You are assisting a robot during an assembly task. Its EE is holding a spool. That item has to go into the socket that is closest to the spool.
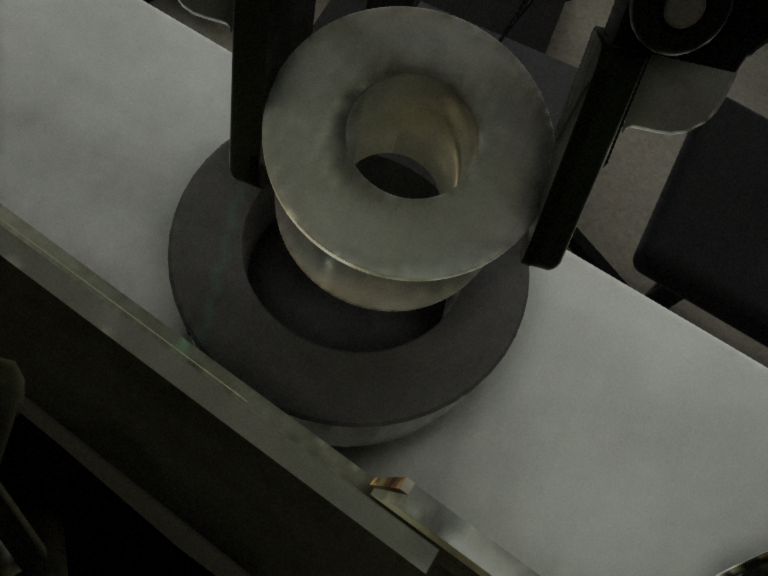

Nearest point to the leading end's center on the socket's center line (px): (361, 227)
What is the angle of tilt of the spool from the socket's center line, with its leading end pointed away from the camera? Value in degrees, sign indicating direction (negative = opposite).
12
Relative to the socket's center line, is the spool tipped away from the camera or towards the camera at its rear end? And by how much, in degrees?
12 deg towards
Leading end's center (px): (390, 200)
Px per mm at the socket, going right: 4.3
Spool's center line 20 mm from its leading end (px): (403, 162)
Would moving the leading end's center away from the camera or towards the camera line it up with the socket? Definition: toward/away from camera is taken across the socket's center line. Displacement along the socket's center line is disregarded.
Towards
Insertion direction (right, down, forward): [-0.15, 0.41, 0.90]
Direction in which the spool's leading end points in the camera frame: [-0.11, 0.21, 0.97]
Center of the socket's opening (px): (357, 244)
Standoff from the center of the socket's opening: 7.6 mm
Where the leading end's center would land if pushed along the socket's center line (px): (385, 217)
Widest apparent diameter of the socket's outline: 226 px
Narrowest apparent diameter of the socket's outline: 197 px
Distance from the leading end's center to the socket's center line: 10.0 mm
